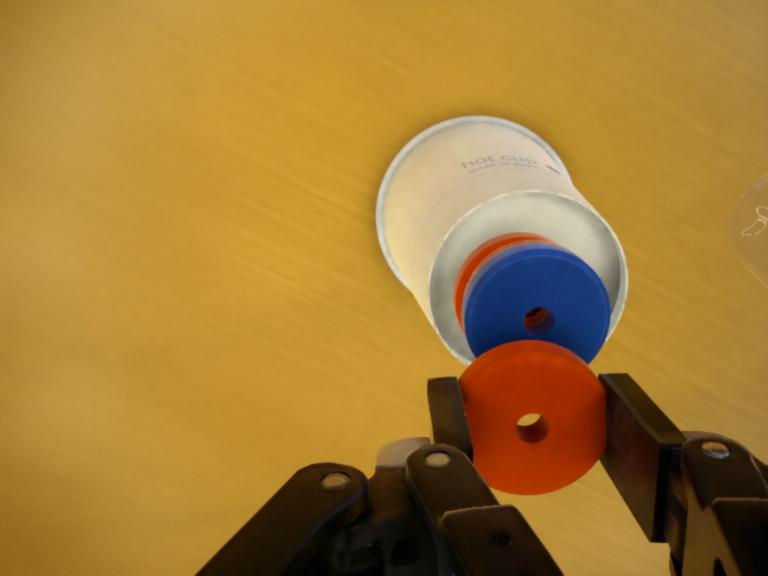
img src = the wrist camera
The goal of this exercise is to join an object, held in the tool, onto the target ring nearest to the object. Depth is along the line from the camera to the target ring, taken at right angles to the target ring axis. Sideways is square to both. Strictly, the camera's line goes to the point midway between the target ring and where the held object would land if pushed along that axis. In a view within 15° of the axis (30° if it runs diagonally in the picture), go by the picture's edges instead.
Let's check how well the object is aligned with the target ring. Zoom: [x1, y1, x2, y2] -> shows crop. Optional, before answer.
[308, 116, 768, 576]
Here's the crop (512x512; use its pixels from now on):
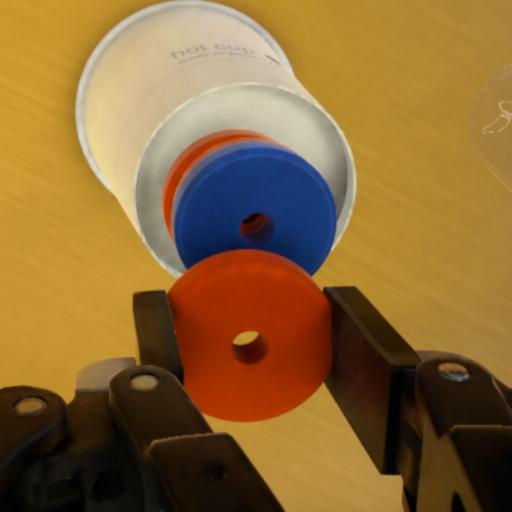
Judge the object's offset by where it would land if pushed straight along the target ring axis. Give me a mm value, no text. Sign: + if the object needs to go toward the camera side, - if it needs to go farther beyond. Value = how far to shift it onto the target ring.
13.4
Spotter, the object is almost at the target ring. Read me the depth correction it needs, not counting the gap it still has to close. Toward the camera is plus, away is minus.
+13.4 mm
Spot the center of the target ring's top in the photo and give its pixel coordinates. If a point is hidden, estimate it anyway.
[257, 229]
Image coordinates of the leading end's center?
[240, 326]
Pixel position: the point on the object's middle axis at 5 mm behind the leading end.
[245, 337]
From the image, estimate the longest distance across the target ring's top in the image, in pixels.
164 px
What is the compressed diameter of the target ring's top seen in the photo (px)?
149 px
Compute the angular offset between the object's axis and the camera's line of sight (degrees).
29°
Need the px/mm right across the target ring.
4.4
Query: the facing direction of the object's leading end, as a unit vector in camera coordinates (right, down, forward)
[0.00, -0.30, 0.96]
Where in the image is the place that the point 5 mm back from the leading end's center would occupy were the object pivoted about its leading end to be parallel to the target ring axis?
[245, 336]
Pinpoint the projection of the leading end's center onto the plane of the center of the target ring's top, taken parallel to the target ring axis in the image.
[230, 303]
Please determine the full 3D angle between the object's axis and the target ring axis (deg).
1°
